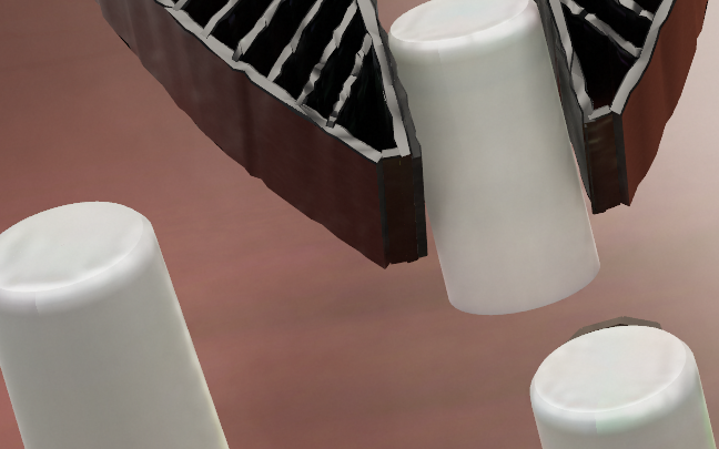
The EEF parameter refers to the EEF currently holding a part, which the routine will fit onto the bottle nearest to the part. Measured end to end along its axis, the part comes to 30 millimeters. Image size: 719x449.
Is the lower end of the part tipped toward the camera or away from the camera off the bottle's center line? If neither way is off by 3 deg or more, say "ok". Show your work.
If it were straight, the part would be seen about 60° from end-on
It's seen about 68° from end-on
Its top leans 68 - 60 = 8° away from the camera, so its lower end points toward the camera
Answer: toward
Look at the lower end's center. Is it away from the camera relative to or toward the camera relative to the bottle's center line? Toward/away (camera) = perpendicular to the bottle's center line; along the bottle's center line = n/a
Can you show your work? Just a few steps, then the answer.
Lower end at (524, 280), bottle at (611, 347)
Gap along the axis ≈ 11.5 mm
Pushed straight on, it lands at (547, 371)
Its miss has a component of 8.1 px toward the camera
Scale that way ≈ 4.92 px/mm
Offset = 8.1 / 4.92 = 1.6 mm
Answer: toward
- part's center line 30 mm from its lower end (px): (459, 14)
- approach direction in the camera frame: [0.19, 0.84, 0.50]
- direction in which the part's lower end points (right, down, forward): [0.21, 0.90, 0.38]
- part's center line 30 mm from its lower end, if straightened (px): (461, 30)
